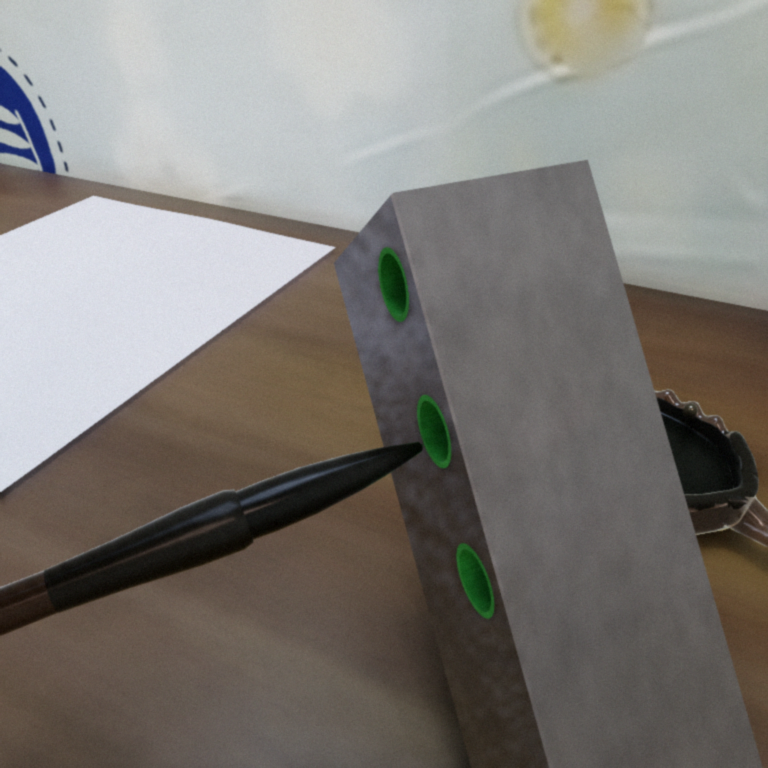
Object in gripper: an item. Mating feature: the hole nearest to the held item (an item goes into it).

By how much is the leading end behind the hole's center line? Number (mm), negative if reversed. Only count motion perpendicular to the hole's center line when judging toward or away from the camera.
4

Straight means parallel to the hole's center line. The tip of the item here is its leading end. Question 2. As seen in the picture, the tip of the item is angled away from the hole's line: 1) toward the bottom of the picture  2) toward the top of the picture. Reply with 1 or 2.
2

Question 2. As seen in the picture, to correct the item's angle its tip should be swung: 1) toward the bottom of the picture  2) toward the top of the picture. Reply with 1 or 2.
1

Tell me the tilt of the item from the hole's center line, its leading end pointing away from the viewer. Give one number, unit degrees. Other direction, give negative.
-3

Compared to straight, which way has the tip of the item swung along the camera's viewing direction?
Toward the camera
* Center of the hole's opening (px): (433, 431)
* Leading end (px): (422, 445)
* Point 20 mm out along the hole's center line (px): (339, 459)
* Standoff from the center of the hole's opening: 1 mm
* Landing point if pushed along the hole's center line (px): (429, 443)
